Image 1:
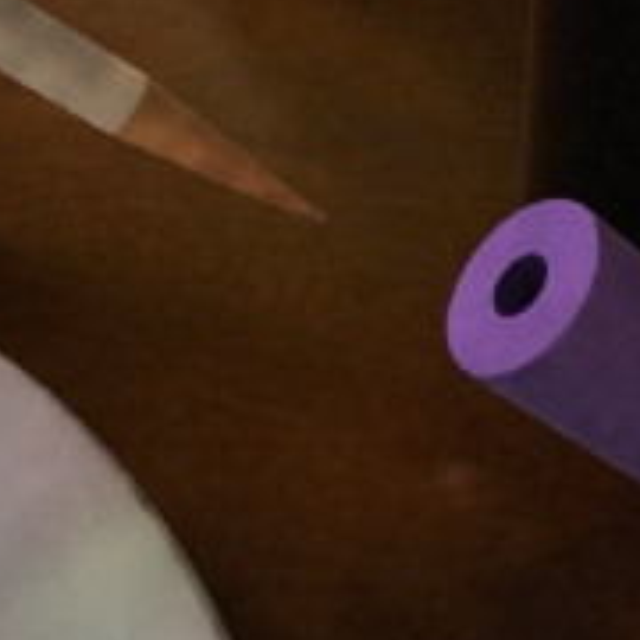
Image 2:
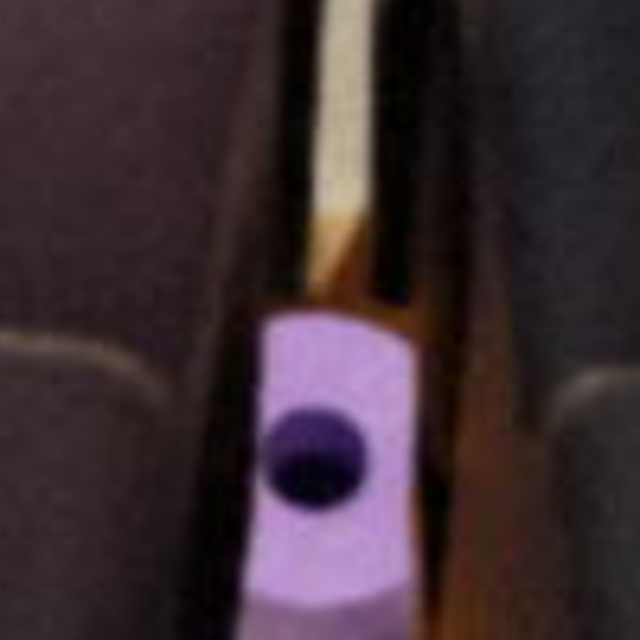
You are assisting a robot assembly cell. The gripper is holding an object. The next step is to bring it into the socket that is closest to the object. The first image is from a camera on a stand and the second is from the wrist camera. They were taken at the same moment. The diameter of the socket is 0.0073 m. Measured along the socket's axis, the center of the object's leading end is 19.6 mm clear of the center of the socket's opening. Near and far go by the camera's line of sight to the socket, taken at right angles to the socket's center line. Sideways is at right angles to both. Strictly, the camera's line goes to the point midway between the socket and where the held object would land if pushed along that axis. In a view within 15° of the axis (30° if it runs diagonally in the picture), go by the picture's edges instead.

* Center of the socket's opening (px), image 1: (519, 284)
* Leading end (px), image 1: (326, 223)
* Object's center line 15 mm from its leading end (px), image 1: (187, 140)
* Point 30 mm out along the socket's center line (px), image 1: (290, 119)
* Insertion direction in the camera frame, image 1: [0.62, 0.47, 0.62]
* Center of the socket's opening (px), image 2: (314, 458)
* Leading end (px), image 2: (318, 286)
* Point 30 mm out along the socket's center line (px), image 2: (313, 351)
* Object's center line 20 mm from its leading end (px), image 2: (327, 171)
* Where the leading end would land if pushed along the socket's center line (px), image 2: (318, 361)
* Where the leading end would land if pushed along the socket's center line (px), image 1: (470, 320)
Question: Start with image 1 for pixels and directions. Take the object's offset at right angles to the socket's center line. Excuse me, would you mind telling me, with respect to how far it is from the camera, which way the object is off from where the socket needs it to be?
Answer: Too far from the camera
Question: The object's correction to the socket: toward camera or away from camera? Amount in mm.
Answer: Toward camera, 4 mm.
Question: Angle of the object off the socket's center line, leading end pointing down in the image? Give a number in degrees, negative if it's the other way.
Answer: -3
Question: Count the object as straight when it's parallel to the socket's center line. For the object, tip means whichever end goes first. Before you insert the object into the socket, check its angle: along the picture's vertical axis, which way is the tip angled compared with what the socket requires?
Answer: Up
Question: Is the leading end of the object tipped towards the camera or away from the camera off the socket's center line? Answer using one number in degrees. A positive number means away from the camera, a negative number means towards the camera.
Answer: -3
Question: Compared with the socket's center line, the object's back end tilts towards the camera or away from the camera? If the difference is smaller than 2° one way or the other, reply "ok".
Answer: Away
